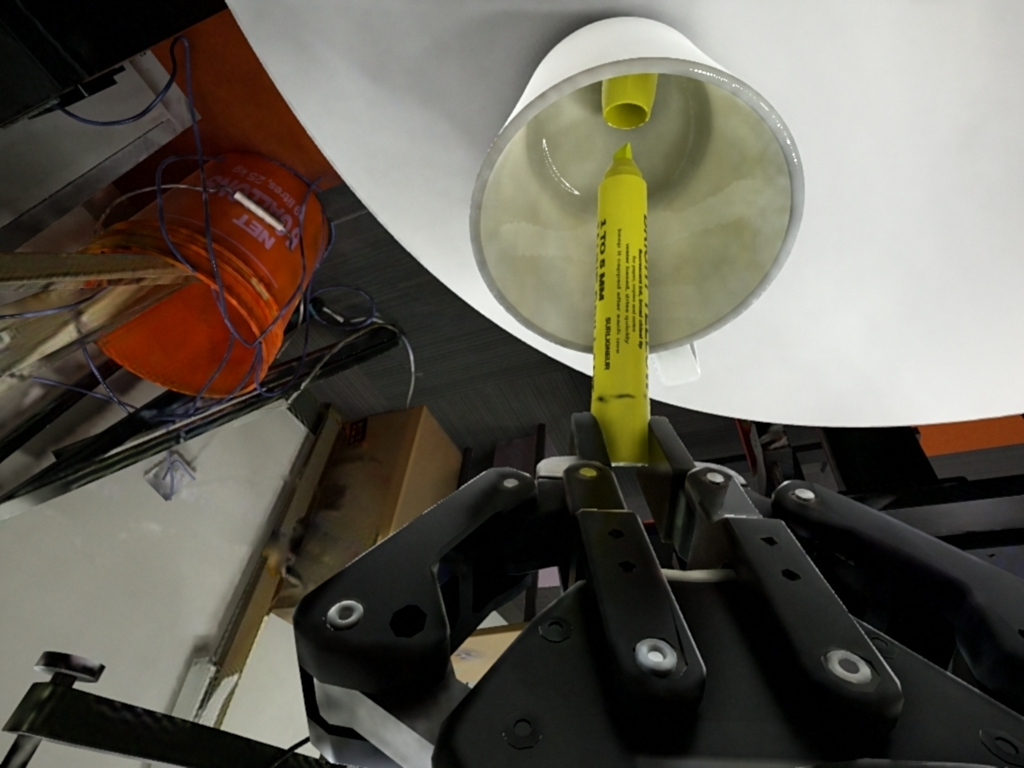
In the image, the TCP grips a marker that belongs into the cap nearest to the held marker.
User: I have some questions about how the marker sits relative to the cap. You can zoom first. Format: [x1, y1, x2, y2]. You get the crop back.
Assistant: [530, 60, 710, 240]
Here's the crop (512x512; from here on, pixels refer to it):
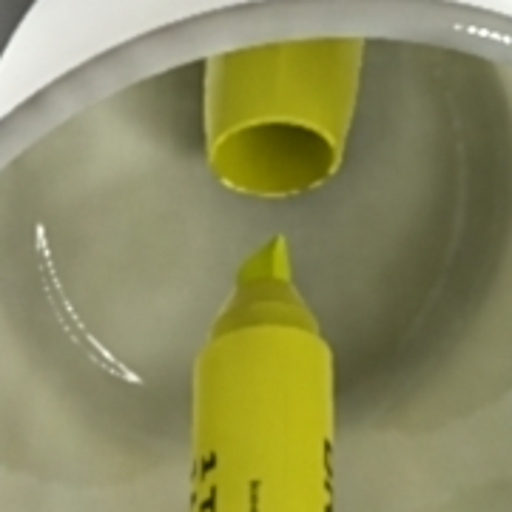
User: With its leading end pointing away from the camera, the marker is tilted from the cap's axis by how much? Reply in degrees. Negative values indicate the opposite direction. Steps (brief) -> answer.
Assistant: If it were straight, the marker would be seen about 60° from end-on
It's seen about 55° from end-on
Its tail end leans 60 - 55 = 5° nearer to the camera, so its leading end points further from the camera
Answer: 5
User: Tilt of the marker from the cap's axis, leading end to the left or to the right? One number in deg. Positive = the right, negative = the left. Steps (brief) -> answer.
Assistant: Leading end at (267, 241)
30 mm back along its center line: (265, 471)
If it were straight, that would be at (244, 480)
The difference has a component of 20.2 px to the right
At about 8.6 px/mm, that's 20.2 / 8.6 = 2.3 mm
Its tail end leans asin(2.3 / 30) = 4° that way, so its leading end points to the left
Answer: -4
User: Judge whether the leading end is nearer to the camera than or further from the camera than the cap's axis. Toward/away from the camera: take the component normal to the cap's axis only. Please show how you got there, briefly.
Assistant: Leading end at (267, 241), cap at (273, 159)
Gap along the axis ≈ 11.8 mm
Pushed straight in, it lands at (276, 149)
Its miss has a component of 10.0 px nearer to the camera
Scale that way ≈ 4.94 px/mm
Offset = 10.0 / 4.94 = 2.0 mm
Answer: nearer
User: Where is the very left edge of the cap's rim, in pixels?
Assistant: (213, 158)
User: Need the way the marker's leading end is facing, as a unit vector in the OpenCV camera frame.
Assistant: [0.05, -0.98, 0.18]
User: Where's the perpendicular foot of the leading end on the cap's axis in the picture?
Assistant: (264, 250)
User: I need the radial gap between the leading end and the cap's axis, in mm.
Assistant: 2.0 mm
